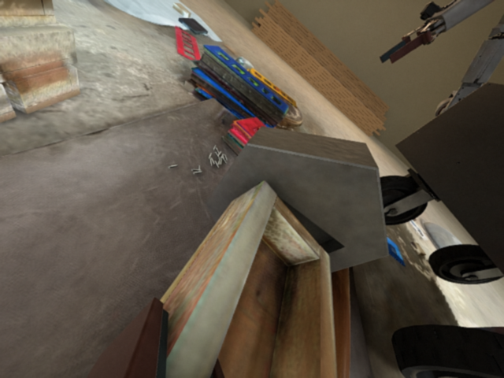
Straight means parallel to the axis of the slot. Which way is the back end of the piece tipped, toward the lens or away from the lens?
Toward the lens
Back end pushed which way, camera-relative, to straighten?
Away from the camera.
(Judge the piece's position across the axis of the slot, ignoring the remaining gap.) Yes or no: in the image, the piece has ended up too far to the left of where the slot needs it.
Yes
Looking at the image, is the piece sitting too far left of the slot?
Yes
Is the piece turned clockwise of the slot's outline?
Yes.
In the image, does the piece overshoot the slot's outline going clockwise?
Yes.
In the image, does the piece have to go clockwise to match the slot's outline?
No.
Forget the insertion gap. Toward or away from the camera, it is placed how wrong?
Too much toward the camera
